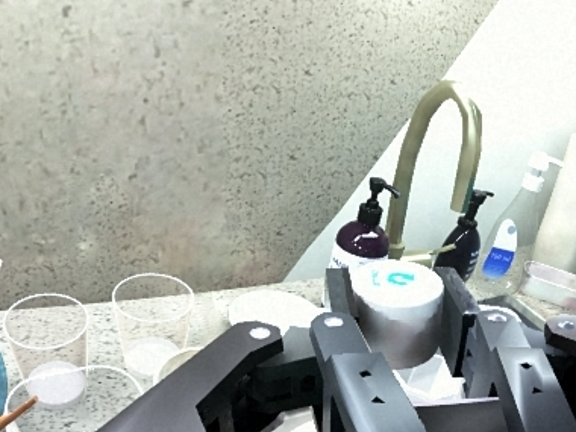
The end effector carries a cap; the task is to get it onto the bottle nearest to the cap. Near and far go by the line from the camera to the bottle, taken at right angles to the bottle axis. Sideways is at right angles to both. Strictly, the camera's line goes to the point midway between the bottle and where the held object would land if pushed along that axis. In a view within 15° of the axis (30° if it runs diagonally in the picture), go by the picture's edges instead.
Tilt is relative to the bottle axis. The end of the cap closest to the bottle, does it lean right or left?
It leans right.
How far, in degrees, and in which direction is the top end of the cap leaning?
9° to the left
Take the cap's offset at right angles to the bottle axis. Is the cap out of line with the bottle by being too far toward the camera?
Yes
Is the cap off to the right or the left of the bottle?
It's off to the left.
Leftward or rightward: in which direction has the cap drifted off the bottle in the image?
Leftward
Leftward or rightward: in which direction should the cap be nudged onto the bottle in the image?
Rightward
